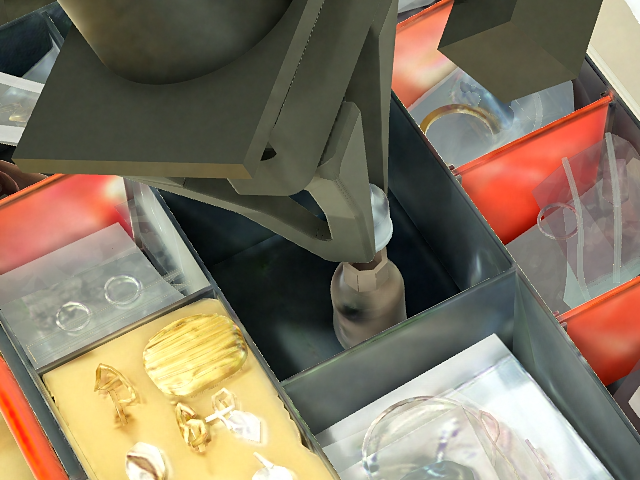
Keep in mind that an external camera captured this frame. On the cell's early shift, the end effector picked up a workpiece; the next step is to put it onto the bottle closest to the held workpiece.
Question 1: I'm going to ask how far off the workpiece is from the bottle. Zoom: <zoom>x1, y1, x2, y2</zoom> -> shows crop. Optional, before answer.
<zoom>290, 170, 450, 330</zoom>
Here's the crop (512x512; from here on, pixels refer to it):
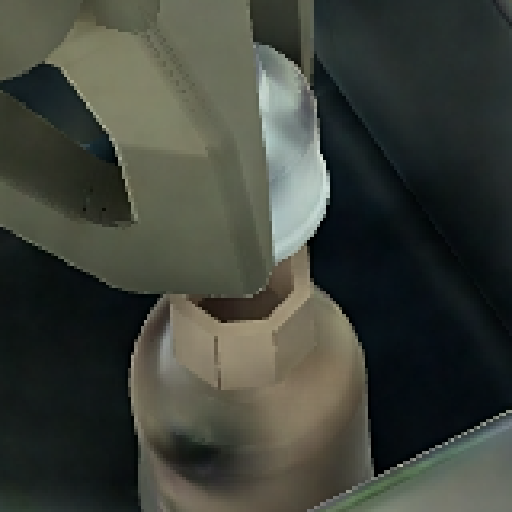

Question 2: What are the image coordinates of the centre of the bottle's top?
(239, 275)

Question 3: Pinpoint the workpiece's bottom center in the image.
(228, 195)

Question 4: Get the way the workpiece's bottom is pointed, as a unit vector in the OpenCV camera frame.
[0.05, 0.54, 0.84]

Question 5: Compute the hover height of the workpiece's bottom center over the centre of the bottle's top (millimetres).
2 mm

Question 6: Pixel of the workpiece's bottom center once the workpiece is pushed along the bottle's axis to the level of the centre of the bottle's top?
(229, 210)

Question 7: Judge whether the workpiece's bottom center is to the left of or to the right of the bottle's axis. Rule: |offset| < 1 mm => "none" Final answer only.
none

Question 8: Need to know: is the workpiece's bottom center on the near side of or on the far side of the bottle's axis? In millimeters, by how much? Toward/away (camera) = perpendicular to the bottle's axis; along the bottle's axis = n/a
Far side, 7 mm

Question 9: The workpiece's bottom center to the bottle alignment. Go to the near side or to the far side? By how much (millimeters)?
Near side, 7 mm
